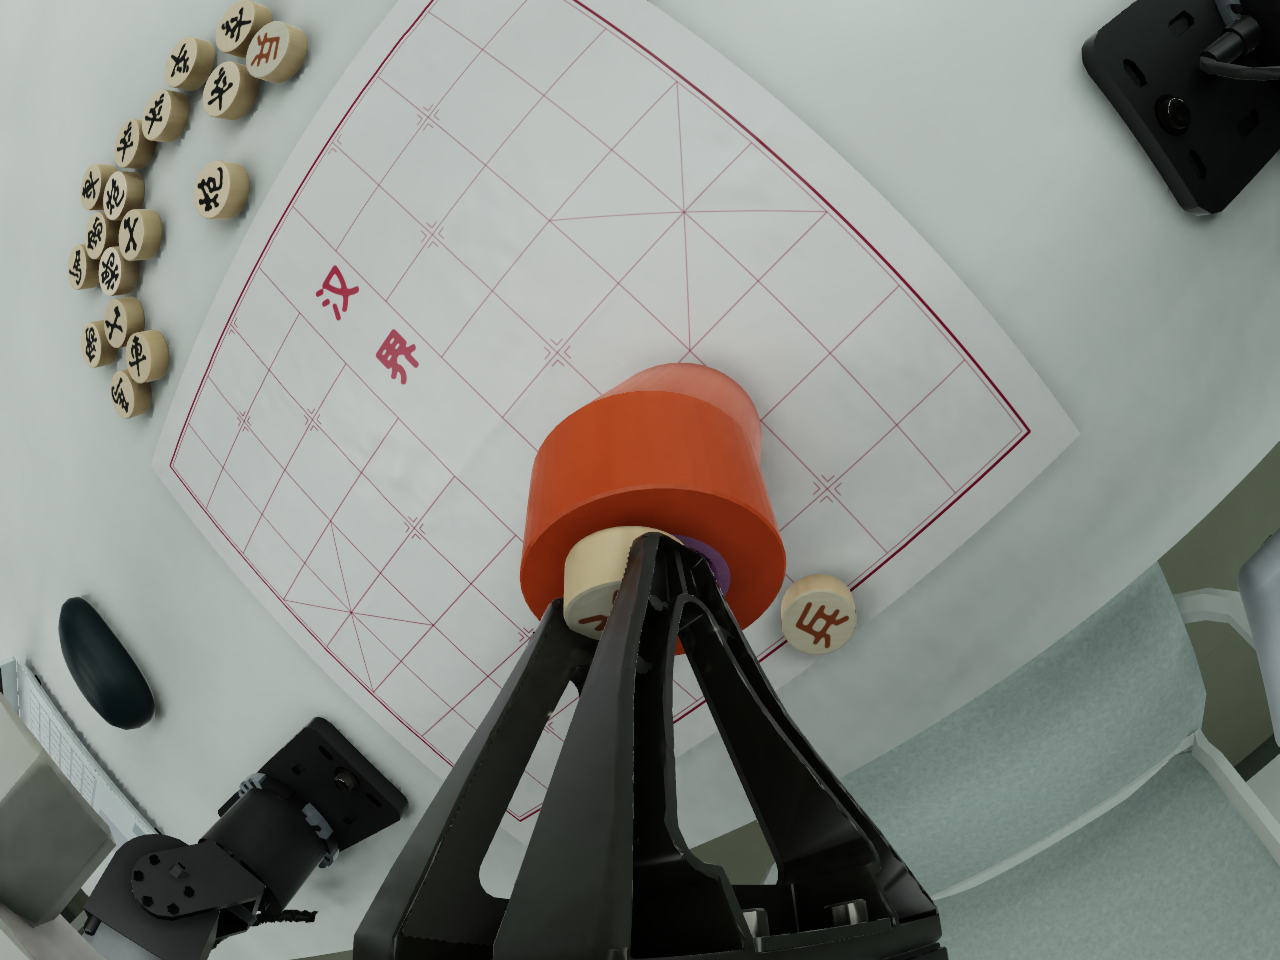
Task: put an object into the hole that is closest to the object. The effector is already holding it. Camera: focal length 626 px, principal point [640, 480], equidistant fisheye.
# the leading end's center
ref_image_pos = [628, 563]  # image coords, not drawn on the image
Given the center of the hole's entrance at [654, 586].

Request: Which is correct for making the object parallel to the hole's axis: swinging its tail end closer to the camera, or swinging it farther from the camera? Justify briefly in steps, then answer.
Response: If it were straight, the object would be seen about 48° from end-on
It's seen about 54° from end-on
Its tail end leans 54 - 48 = 6° farther from the camera, so its leading end points closer to the camera
So: closer
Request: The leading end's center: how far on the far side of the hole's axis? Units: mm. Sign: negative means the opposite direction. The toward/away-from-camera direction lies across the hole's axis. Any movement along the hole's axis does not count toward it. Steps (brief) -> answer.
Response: Leading end at [628, 563], hole at [654, 586]
Gap along the axis ≈ 3.2 mm
Pushed straight in, it lands at [627, 551]
Its miss has a component of 37.5 px closer to the camera
Scale that way ≈ 3.16 px/mm
Offset = 37.5 / 3.16 = 11.9 mm
So: -11.9
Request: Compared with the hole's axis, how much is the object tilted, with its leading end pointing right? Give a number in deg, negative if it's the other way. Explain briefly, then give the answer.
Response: Leading end at [628, 563]
10 mm back along its center line: [630, 606]
If it were straight, that would be at [630, 603]
The difference has a component of 0.3 px left
At about 5.38 px/mm, that's 0.3 / 5.38 = 0.1 mm
Its tail end leans asin(0.1 / 10) = 1° that way, so its leading end points right
So: 1
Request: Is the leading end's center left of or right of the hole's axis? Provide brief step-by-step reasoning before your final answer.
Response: Leading end at [628, 563], hole at [654, 586]
Gap along the axis ≈ 3.2 mm
Pushed straight in, it lands at [627, 551]
Its miss has a component of 24.4 px left
Scale that way ≈ 4.85 px/mm
Offset = 24.4 / 4.85 = 5.0 mm
So: left
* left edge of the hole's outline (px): [589, 590]
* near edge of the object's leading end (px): [624, 523]
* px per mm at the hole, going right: 4.7
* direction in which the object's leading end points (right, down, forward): [-0.05, -0.73, 0.68]
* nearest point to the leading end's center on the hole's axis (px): [655, 598]
